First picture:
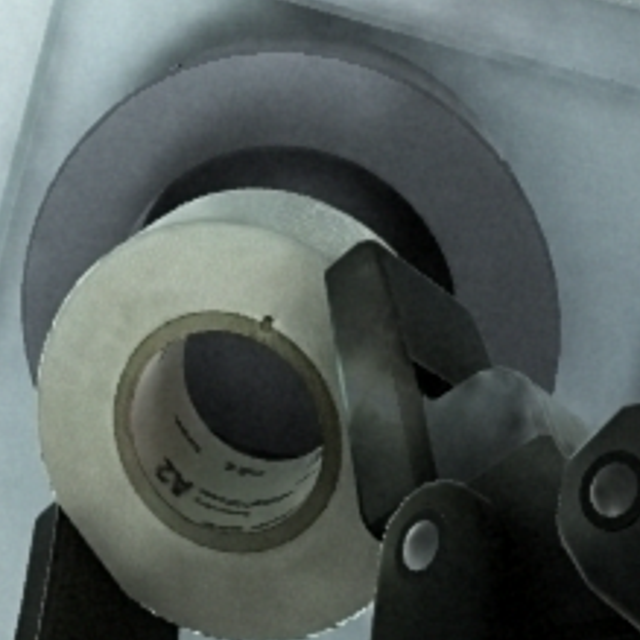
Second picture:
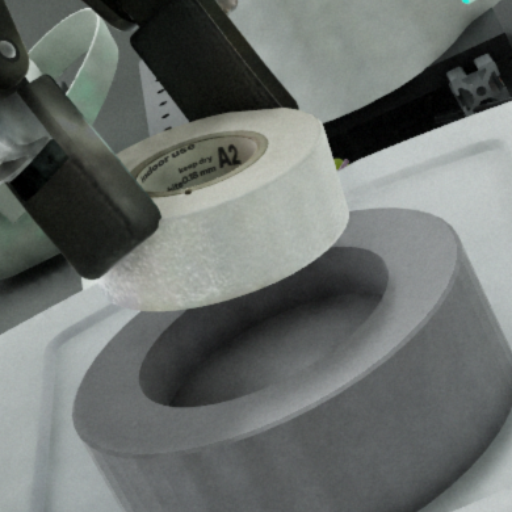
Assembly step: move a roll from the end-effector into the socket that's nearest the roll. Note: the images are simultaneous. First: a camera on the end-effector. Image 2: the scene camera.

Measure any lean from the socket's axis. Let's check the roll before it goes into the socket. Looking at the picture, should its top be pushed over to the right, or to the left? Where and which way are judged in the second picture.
Left
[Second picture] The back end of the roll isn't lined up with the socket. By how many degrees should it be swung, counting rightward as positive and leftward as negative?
-8°
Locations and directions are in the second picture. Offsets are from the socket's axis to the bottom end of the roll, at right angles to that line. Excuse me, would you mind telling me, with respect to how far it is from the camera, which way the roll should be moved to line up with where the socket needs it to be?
Nearer the camera
